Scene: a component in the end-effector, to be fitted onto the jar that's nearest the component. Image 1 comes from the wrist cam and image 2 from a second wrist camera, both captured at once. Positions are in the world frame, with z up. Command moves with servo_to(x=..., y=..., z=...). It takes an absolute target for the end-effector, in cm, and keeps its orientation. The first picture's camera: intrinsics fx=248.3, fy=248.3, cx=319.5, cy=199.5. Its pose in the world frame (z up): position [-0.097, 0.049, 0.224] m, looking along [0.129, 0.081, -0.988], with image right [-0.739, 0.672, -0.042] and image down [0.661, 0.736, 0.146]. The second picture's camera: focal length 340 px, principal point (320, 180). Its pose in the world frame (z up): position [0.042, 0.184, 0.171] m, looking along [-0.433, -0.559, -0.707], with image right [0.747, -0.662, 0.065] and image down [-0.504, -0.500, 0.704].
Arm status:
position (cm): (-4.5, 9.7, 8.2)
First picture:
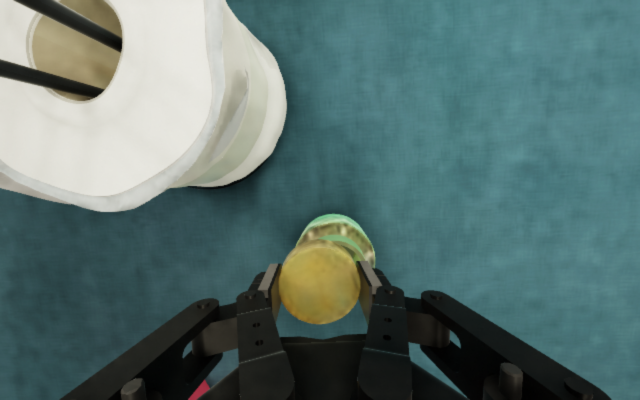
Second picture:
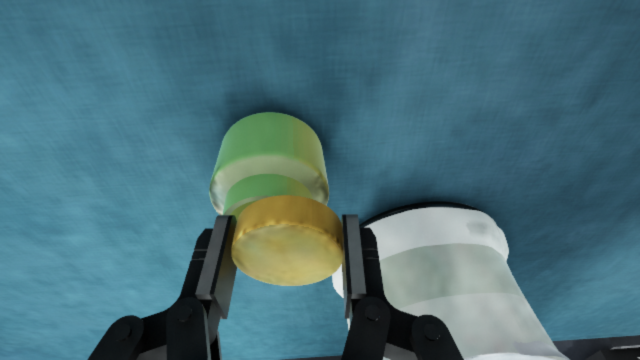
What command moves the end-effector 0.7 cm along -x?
servo_to(x=-5.2, y=9.7, z=8.2)
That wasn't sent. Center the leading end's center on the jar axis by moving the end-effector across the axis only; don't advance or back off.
servo_to(x=-5.3, y=10.3, z=8.2)
